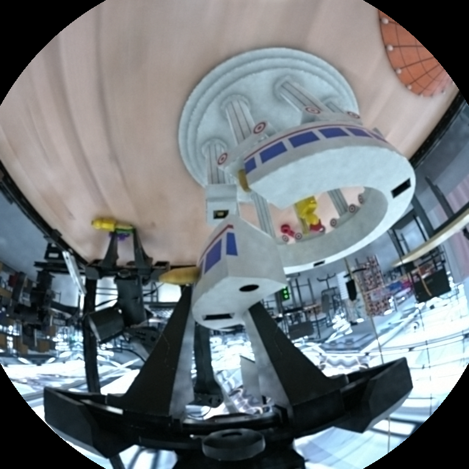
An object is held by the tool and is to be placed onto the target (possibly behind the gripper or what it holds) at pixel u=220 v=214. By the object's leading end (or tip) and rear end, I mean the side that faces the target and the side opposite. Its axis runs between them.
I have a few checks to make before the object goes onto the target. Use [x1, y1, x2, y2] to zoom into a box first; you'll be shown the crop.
[120, 150, 300, 330]
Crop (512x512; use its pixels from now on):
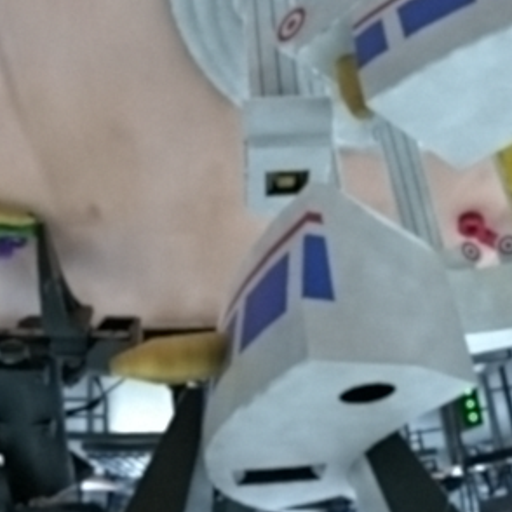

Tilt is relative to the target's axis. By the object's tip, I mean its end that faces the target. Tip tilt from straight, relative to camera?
9° away from the camera.

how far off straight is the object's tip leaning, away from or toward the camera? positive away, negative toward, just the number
+9°

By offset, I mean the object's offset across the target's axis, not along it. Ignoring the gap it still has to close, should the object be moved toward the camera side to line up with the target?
No

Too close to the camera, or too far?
Too close.
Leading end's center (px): [305, 354]
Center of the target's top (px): [287, 183]
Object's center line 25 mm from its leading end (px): [318, 461]
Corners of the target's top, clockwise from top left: [243, 148], [334, 143], [323, 213], [247, 218]
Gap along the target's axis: 49 mm
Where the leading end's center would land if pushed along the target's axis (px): [286, 179]
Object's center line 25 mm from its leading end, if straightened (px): [319, 464]
